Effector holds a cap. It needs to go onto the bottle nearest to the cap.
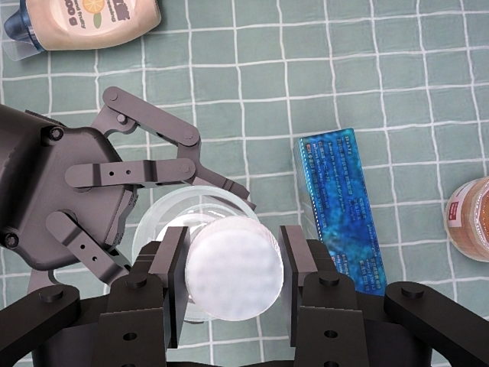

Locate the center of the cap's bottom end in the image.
(234, 259)
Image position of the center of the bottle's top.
(192, 256)
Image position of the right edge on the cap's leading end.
(280, 259)
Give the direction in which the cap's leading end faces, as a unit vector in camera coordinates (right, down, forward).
[-0.02, -0.24, 0.97]
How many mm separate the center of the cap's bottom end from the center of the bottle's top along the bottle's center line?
Can't tell exactly when looking along the axis: roughly 0 to 14 mm. A look from the side would settle it.
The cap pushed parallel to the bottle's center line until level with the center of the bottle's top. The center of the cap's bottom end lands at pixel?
(234, 258)
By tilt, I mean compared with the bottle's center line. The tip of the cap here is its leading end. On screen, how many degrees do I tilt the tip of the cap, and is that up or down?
20°, down
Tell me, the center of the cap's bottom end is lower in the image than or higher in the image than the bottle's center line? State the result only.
lower
